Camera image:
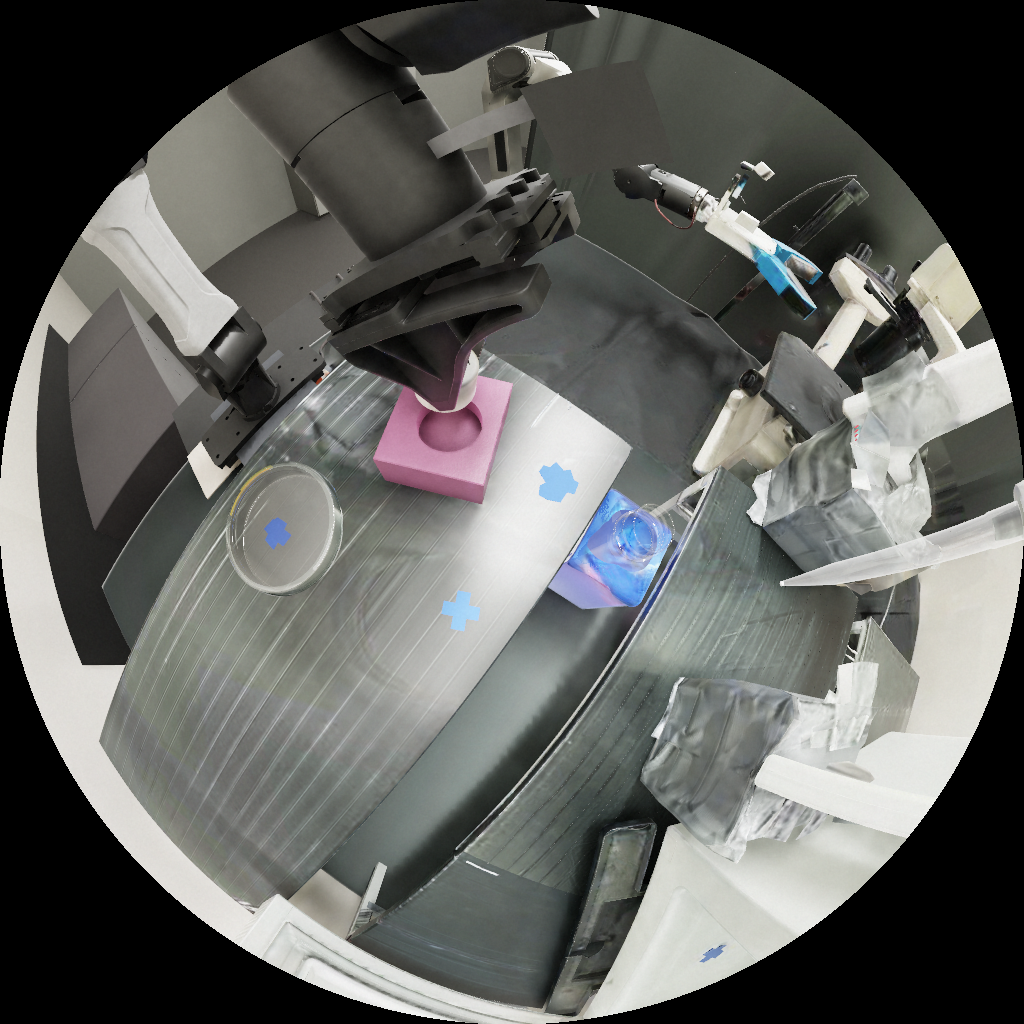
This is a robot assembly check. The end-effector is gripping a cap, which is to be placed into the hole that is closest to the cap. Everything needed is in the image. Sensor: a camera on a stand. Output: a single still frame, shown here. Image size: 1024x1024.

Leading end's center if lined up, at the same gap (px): (448, 416)
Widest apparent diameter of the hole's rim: 67 px
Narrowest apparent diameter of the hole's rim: 56 px

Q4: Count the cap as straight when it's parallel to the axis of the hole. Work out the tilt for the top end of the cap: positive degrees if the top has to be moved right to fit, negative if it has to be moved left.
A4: -6°
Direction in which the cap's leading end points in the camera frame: [-0.22, 0.26, 0.94]

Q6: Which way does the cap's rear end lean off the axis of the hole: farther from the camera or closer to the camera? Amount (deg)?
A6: Closer, 2°

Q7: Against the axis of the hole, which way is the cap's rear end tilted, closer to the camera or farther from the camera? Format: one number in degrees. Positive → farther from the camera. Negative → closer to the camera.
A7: -2
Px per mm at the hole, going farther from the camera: 1.3
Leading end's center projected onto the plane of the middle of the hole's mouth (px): (445, 392)

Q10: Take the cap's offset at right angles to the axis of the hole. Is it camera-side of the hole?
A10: No.

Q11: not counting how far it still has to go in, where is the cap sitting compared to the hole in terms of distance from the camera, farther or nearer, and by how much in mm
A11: farther, 24 mm
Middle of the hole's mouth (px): (449, 422)
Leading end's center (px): (444, 386)
